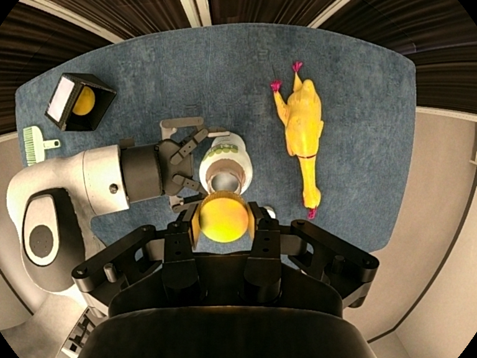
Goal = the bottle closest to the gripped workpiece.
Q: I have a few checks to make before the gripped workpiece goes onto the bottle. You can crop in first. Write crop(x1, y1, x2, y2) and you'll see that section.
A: crop(190, 160, 290, 260)
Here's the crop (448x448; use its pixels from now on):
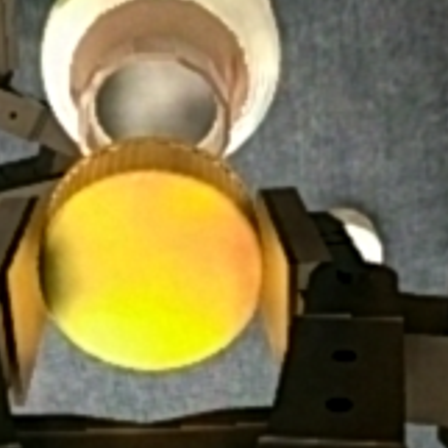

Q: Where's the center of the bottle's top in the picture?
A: (154, 127)

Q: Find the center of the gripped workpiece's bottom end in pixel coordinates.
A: (151, 234)

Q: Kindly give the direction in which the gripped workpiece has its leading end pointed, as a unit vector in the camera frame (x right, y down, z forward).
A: [-0.06, -0.27, 0.96]

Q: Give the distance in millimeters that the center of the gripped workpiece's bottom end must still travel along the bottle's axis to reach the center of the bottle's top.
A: 32 mm

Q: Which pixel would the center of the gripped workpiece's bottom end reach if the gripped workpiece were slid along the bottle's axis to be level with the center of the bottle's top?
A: (154, 164)

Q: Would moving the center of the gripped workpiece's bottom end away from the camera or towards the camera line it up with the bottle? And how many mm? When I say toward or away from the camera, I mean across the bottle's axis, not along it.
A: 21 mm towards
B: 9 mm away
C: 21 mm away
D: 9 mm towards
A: D

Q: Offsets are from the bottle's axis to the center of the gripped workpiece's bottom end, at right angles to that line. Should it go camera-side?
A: Yes.

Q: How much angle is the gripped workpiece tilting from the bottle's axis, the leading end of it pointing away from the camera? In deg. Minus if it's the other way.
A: 3
